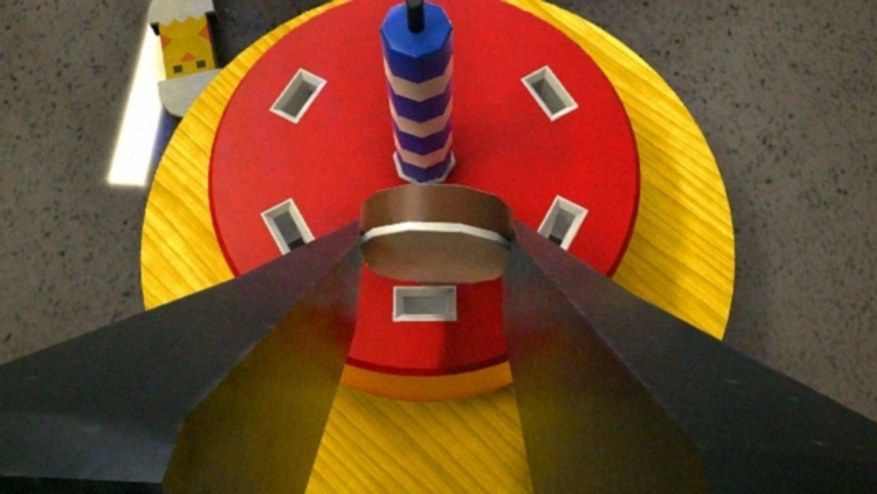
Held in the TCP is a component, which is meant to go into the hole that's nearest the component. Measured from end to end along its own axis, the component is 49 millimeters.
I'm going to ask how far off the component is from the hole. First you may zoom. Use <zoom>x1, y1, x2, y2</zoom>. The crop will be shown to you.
<zoom>340, 200, 500, 360</zoom>
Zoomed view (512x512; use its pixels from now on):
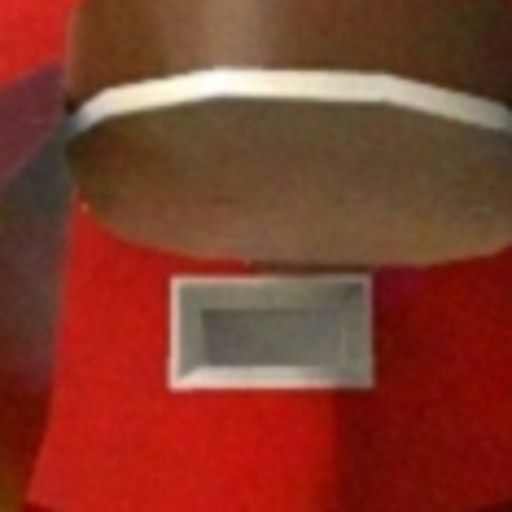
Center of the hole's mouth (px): (271, 331)
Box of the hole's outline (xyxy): [185, 290, 357, 373]
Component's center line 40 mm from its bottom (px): (306, 80)
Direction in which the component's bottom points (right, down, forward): [0.01, 0.29, 0.96]
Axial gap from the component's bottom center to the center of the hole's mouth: 1.6 mm
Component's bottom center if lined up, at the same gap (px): (270, 325)
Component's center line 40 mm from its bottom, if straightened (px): (313, 26)
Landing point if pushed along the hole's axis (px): (315, 269)
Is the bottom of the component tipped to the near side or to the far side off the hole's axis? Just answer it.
Far side
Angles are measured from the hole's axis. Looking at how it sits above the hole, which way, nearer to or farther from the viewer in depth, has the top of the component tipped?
Toward the viewer
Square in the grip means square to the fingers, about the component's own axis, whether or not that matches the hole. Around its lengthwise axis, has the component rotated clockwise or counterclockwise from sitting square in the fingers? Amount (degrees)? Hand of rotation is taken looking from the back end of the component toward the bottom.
Counterclockwise, 1°
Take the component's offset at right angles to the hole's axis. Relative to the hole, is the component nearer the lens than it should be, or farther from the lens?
Farther
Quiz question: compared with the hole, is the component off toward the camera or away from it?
Away from it
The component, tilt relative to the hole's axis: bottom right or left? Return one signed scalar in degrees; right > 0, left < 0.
1
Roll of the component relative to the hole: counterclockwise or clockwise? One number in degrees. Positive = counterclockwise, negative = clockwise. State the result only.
-3
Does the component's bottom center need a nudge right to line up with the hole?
No
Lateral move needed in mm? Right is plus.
-3.2 mm
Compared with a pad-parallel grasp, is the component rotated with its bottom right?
Yes
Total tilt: 4°
